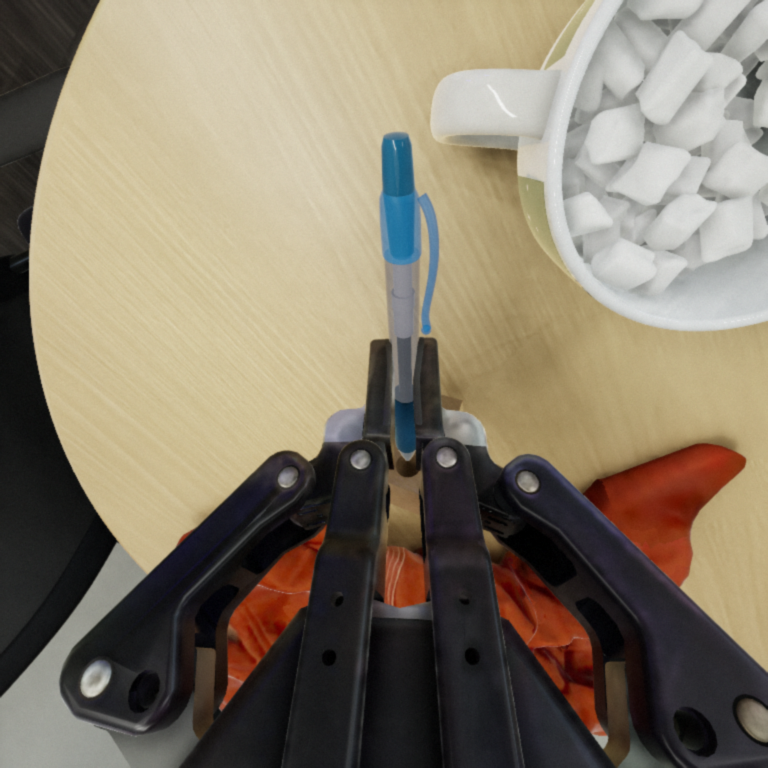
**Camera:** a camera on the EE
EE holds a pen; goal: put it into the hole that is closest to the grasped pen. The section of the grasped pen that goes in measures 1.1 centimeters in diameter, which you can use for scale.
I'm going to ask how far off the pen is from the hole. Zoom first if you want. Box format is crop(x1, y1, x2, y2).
crop(350, 400, 450, 500)
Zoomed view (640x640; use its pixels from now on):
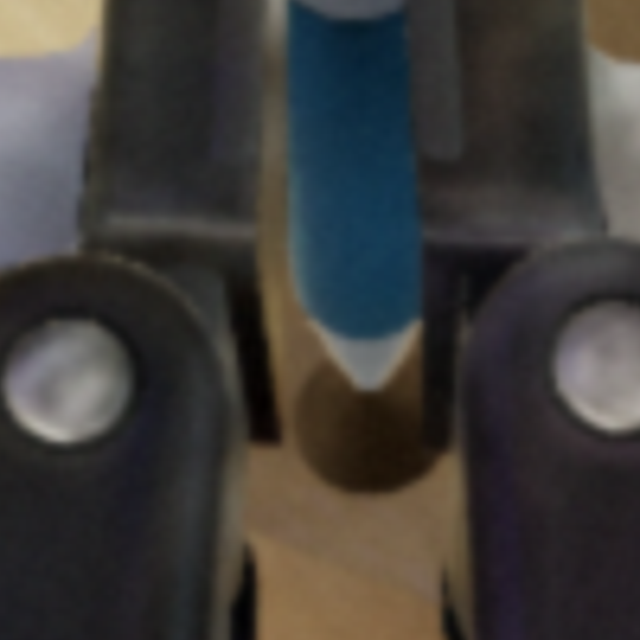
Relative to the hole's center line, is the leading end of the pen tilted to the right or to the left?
Left
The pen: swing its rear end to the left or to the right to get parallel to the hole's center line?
Left
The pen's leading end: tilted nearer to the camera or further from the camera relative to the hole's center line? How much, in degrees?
2 degrees nearer
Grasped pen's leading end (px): (369,380)
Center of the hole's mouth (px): (372,418)
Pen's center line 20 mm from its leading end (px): (365,242)
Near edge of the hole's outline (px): (389,493)
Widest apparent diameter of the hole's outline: 161 px
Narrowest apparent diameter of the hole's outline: 149 px
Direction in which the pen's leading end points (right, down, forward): [0.06, 0.64, 0.77]
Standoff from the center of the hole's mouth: 7 mm
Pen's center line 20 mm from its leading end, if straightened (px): (341,258)
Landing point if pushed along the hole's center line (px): (378,419)
